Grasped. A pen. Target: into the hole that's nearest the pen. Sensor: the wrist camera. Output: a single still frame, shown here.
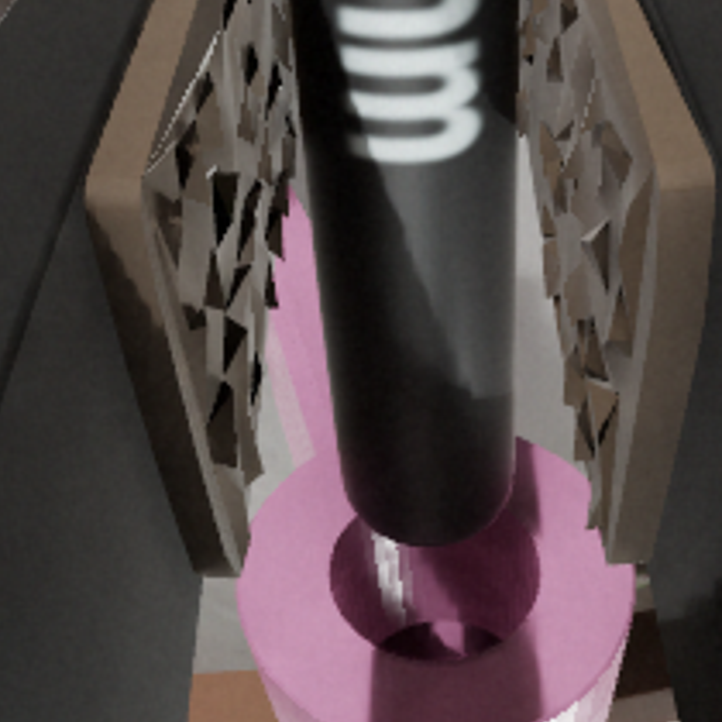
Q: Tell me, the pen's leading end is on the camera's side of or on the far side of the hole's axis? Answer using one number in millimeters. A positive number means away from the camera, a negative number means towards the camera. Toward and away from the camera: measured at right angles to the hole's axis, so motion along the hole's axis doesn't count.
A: +7.5
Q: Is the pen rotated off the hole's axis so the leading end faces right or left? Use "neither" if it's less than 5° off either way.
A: neither
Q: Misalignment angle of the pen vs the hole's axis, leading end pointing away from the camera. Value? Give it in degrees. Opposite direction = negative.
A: -6
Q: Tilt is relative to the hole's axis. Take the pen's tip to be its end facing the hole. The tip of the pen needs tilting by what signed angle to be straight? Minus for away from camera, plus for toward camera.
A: -6°
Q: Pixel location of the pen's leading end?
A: (428, 491)
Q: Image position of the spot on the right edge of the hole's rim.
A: (540, 563)
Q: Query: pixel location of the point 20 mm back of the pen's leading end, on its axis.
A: (420, 339)
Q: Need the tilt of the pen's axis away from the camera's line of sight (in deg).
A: 40
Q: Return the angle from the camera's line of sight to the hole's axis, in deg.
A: 29
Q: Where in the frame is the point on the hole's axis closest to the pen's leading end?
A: (433, 556)
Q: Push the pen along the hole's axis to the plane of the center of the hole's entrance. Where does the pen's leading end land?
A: (429, 505)
